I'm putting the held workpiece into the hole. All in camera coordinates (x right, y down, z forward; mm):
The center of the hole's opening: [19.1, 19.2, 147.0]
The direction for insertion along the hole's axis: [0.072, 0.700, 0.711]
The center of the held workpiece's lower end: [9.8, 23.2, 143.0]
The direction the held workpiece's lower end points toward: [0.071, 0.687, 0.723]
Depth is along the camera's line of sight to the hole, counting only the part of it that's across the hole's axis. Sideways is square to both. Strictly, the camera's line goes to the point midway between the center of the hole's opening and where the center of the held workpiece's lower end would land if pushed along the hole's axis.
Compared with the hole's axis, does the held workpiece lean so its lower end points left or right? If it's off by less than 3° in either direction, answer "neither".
neither
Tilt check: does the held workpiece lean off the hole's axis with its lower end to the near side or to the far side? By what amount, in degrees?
far side, 1°
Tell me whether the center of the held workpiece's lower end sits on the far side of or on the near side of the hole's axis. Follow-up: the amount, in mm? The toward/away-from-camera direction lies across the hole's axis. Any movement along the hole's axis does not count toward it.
near side, 6 mm
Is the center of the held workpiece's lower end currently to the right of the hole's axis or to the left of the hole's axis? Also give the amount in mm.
left, 9 mm
